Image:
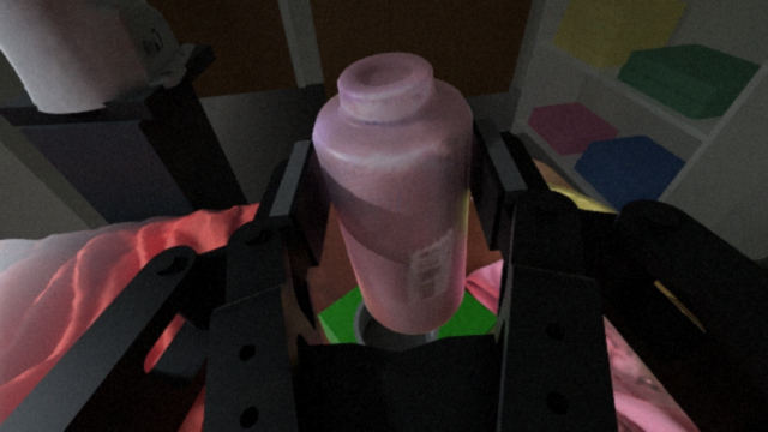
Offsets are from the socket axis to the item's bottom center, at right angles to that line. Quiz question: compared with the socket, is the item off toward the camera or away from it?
Toward it
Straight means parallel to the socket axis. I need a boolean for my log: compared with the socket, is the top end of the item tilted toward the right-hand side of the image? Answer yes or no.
no
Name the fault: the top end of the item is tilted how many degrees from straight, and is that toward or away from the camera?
4 degrees toward the camera
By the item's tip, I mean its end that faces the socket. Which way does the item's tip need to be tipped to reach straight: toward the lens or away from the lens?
Toward the lens, by 4°.
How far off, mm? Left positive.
-10.3 mm
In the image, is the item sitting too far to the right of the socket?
Yes
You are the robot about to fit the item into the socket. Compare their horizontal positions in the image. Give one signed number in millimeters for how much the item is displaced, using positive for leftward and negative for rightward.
-10.3 mm
